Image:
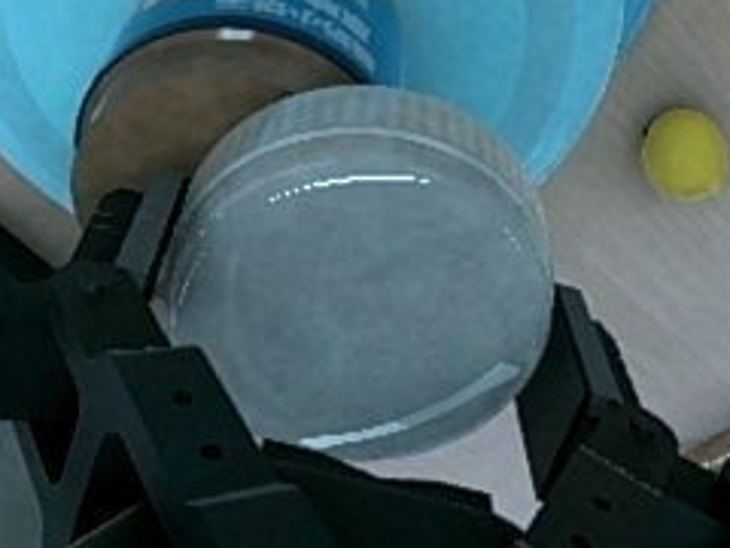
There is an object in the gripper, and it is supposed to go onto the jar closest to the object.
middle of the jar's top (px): (226, 204)
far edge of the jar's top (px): (211, 315)
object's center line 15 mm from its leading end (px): (360, 294)
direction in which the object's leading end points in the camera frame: [-0.02, -0.42, 0.91]
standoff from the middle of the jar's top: 8.9 mm
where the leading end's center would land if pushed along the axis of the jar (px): (367, 212)
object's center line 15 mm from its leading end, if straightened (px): (359, 300)

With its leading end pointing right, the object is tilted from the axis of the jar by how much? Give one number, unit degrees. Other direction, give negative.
0

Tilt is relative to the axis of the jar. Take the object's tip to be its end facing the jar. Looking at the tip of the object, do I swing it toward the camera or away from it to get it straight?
Toward

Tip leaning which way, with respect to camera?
Away from the camera.
